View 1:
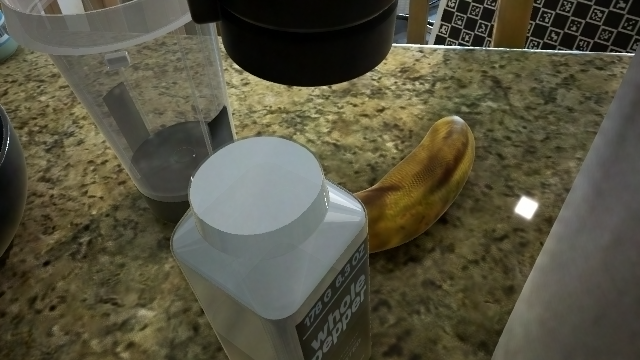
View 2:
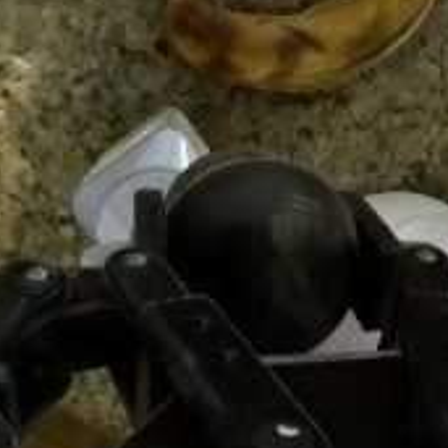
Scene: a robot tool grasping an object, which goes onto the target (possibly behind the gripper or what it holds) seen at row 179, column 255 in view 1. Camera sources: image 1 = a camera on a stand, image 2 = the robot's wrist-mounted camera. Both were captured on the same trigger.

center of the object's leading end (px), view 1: [307, 34]
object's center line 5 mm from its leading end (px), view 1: [307, 17]
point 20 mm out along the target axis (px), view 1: [241, 130]
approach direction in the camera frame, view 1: [0.08, 0.68, 0.73]
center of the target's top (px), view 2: [155, 233]
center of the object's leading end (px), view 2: [238, 226]
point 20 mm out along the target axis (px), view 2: [154, 250]
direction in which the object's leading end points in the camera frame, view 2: [0.03, -0.22, 0.97]
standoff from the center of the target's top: 37 mm
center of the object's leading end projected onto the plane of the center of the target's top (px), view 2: [227, 199]
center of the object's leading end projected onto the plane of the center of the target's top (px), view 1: [318, 133]
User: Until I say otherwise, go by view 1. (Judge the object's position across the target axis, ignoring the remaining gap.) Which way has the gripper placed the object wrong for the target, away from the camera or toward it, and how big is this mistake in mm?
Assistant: Away from the camera, 16 mm.
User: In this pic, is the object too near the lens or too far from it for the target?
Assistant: Too far
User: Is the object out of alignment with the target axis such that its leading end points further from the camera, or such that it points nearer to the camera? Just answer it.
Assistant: further
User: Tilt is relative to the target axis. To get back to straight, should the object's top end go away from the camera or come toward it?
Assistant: Away
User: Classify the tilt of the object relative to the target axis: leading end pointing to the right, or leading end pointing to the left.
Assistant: left
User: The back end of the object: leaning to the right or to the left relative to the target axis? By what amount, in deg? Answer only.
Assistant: right, 5°
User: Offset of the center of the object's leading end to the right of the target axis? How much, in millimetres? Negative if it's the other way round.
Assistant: 23
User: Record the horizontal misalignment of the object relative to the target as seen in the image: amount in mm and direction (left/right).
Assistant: 23 mm right
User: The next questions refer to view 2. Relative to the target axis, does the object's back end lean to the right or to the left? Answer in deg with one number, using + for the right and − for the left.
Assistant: 4
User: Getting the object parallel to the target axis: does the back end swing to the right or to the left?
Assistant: left
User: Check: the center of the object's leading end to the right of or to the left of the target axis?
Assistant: right
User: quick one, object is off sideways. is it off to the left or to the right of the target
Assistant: to the right
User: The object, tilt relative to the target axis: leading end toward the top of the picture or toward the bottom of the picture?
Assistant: up
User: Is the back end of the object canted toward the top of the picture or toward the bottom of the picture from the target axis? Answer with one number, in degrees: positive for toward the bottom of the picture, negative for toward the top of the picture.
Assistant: 5
